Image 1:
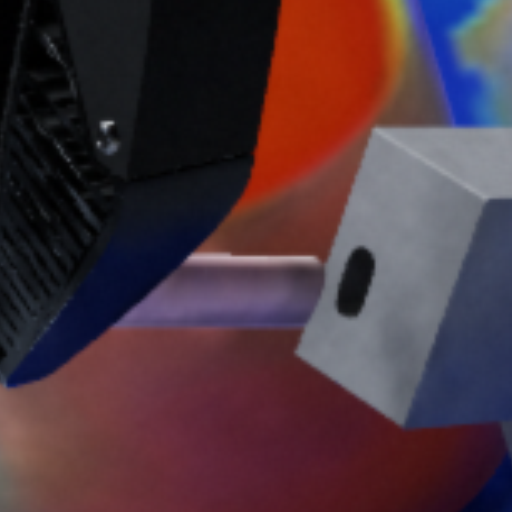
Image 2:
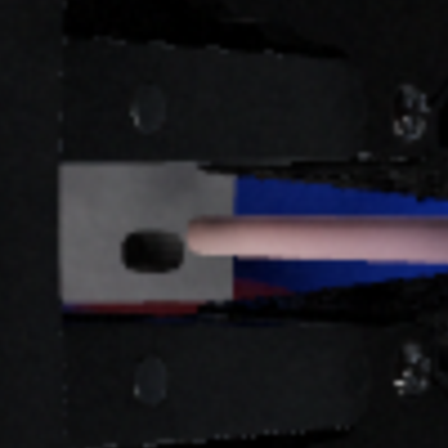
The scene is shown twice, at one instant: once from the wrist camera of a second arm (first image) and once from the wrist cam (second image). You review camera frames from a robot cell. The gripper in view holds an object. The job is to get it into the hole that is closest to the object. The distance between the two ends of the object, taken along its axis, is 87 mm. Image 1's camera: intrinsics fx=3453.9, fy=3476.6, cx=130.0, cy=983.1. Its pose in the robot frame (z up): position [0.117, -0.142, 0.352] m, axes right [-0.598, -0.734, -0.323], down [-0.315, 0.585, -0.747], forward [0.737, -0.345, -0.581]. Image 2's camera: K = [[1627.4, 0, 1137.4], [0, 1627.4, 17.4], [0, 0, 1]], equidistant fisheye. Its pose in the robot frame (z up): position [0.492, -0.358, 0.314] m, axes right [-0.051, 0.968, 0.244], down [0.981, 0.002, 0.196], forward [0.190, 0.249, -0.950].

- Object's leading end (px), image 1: (312, 292)
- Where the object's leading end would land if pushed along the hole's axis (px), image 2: (152, 230)
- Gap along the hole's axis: 14.6 mm
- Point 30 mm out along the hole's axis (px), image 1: (237, 288)
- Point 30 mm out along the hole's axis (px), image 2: (279, 262)
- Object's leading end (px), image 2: (210, 234)
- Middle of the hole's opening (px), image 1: (355, 283)
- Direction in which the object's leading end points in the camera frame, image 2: [-0.94, 0.07, 0.34]
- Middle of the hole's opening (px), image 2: (153, 251)
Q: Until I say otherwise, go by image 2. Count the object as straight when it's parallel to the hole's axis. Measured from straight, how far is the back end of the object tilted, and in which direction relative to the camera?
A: 3°, toward the camera
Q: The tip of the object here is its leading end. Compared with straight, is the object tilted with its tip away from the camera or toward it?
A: It's tilted with its tip away from the camera.
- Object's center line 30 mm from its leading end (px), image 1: (197, 291)
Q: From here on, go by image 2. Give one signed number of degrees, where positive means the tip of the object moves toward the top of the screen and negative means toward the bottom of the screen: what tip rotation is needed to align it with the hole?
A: 2
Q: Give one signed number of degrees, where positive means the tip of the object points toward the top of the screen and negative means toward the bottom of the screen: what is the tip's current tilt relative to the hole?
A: -2
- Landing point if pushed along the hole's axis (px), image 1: (368, 290)
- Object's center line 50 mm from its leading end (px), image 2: (441, 239)
